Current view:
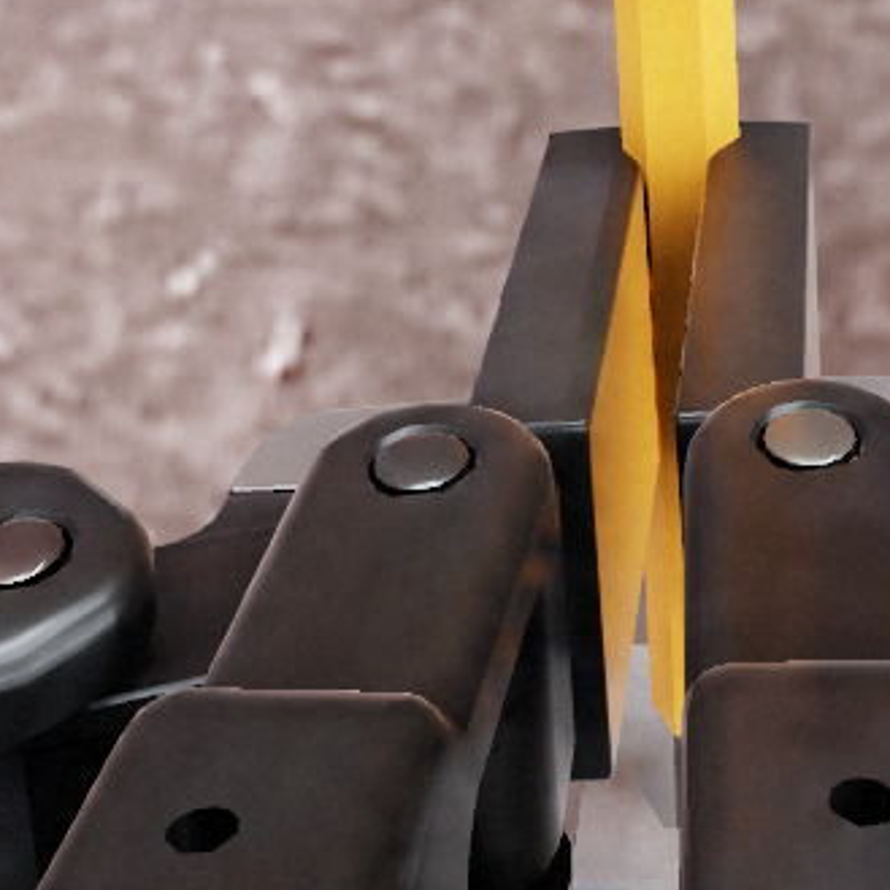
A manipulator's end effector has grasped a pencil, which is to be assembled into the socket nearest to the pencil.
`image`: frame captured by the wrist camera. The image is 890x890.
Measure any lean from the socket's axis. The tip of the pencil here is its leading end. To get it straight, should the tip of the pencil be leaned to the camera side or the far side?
Lean it 1.7° to the far side.

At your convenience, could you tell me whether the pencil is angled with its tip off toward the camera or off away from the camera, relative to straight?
Toward
